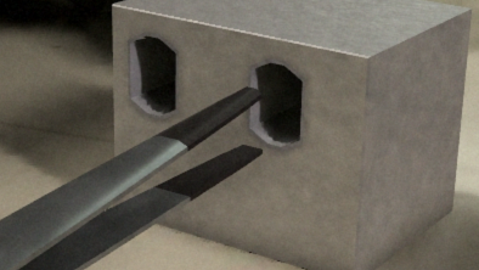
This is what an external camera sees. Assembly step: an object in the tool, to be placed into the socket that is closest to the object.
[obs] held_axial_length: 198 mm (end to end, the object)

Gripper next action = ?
Swing the object's tail end 3° toward the top of the picture and 2° to the near side, pivoting on its leading end. Shift the object 2 mm to the far side. Then slide it straight in.
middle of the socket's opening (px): (275, 105)
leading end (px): (252, 121)
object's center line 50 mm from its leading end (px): (107, 206)
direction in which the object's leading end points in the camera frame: [0.53, -0.37, 0.77]
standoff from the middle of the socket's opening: 14 mm
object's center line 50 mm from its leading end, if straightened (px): (107, 192)
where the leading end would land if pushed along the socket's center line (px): (285, 105)
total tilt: 4°
